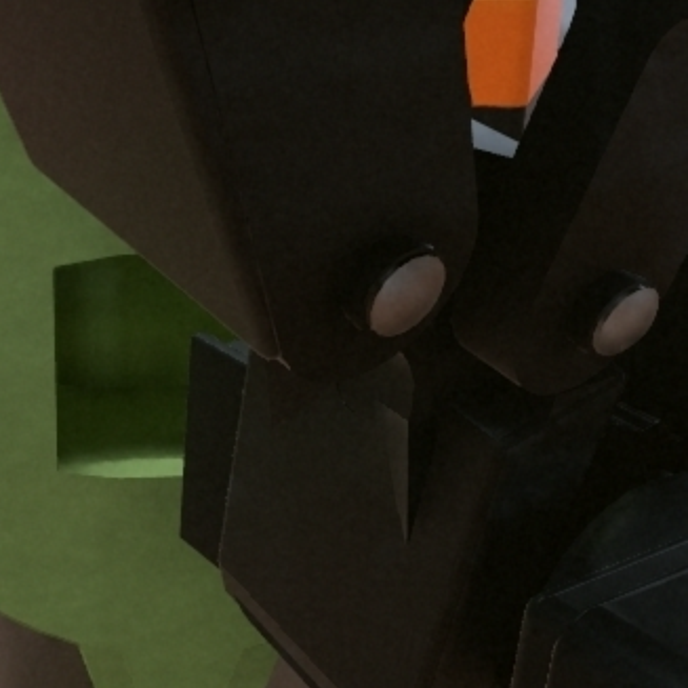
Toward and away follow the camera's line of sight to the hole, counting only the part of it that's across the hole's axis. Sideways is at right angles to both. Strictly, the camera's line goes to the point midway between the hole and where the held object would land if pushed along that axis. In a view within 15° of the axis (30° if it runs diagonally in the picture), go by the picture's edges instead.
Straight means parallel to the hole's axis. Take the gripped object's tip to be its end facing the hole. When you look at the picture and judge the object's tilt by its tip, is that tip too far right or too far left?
The tip is too far left.
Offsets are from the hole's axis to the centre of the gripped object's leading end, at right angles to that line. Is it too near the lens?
No
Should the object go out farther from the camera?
No
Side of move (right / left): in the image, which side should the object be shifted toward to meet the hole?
Left
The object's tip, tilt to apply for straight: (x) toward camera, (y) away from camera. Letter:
y
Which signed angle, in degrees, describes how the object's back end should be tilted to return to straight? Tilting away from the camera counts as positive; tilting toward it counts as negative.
-16.2°
